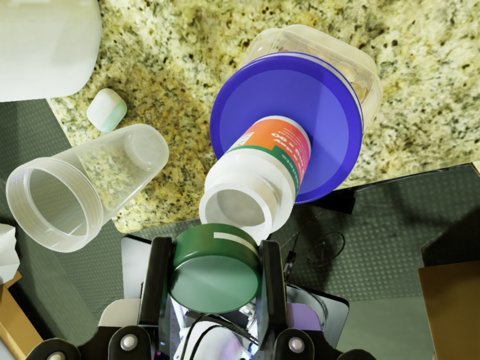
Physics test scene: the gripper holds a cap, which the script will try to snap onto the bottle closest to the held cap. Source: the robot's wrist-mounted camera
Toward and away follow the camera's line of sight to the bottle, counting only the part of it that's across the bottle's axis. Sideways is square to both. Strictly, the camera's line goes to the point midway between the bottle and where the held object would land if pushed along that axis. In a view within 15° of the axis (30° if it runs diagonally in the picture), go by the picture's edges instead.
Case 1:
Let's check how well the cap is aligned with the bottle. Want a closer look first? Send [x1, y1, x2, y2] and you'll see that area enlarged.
[110, 160, 300, 350]
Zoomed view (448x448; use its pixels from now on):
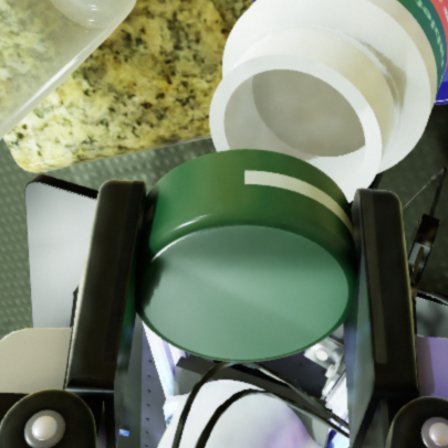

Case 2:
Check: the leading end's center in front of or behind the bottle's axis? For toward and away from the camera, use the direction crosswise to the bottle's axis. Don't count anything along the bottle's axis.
Behind

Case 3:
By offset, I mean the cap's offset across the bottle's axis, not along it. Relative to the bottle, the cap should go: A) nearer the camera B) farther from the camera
A

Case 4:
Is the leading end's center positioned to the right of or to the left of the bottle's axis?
Right

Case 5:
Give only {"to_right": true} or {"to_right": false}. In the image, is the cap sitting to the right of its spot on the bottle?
{"to_right": true}

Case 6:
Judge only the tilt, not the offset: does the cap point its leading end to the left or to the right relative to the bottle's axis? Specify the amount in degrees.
Left, 22°

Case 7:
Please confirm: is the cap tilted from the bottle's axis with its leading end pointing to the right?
No

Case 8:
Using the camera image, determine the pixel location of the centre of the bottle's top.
(293, 136)

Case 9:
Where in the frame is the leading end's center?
(246, 228)

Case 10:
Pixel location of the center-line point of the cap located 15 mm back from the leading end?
(245, 296)

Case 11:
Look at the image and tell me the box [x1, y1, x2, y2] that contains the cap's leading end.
[139, 149, 352, 296]

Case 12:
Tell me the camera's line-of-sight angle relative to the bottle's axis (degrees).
36°

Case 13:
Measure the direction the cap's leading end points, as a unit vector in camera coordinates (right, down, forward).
[-0.05, -0.57, 0.82]

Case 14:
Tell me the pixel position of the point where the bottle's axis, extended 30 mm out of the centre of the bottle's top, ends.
(240, 221)

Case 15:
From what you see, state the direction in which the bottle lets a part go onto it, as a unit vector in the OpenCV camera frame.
[0.30, -0.41, 0.86]

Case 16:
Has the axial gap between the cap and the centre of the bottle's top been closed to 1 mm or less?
No

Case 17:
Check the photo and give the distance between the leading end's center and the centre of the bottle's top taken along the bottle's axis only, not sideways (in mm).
28.2 mm

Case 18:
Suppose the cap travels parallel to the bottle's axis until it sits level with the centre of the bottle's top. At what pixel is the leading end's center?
(294, 147)

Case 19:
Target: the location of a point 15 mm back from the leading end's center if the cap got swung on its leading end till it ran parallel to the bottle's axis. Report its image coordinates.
(213, 283)
